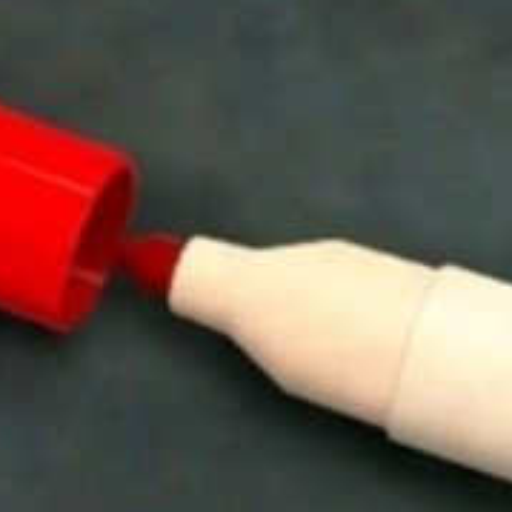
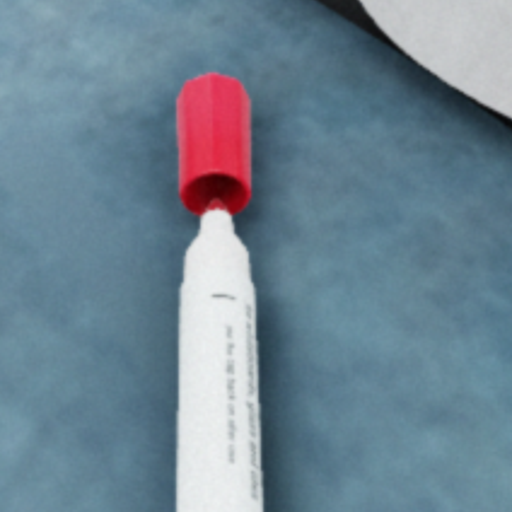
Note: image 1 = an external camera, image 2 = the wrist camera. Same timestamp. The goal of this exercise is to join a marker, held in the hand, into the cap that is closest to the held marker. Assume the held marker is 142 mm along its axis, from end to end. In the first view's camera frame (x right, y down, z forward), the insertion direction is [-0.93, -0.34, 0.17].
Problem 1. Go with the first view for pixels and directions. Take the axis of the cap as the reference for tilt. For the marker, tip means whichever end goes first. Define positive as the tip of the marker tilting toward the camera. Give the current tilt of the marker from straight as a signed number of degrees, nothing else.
-4
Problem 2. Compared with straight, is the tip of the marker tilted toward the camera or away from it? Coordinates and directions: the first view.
The tip is tilted 4° away from the camera.
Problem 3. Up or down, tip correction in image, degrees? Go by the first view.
Up 2°
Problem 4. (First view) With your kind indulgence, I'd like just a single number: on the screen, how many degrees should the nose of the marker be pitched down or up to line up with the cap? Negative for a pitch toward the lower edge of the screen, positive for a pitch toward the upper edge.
+2°
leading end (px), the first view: [118, 251]
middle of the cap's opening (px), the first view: [98, 245]
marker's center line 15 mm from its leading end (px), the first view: [288, 308]
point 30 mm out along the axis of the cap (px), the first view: [441, 375]
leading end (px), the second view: [216, 201]
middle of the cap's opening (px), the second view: [215, 195]
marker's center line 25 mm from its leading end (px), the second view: [217, 286]
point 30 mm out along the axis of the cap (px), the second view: [218, 305]
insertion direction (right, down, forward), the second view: [-0.02, -0.90, 0.43]
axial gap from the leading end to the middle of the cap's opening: 1.8 mm
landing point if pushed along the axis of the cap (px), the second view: [216, 195]
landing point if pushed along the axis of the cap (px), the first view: [99, 244]
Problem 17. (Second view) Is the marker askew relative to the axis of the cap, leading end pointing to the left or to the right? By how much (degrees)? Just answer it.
1° right
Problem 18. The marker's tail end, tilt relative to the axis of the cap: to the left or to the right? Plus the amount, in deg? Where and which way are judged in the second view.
1° left
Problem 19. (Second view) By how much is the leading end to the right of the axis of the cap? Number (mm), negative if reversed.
0.1
